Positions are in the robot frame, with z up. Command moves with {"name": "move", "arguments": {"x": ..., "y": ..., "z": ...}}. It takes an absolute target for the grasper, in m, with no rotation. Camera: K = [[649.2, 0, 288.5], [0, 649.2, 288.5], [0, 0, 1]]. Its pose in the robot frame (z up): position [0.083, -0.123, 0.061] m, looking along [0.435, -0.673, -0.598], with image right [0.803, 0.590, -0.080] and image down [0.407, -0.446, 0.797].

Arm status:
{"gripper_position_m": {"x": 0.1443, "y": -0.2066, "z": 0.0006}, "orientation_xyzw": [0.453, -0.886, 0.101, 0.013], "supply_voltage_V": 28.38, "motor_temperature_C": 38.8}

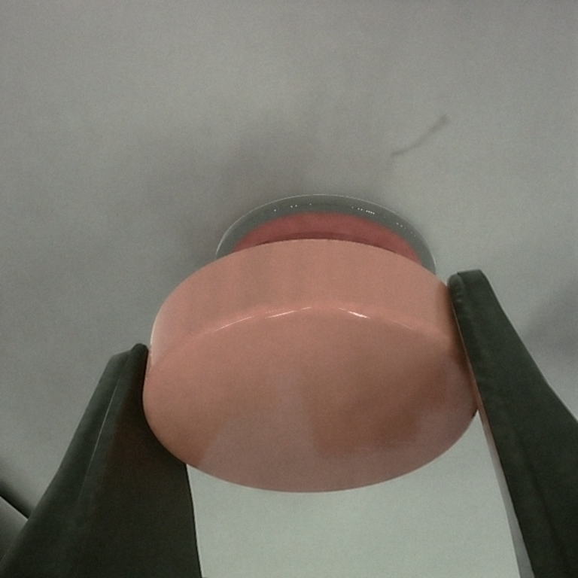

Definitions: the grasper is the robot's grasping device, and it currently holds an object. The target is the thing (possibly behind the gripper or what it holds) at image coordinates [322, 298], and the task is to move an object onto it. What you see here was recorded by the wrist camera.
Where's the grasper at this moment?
{"x": 0.1443, "y": -0.2066, "z": 0.0006}
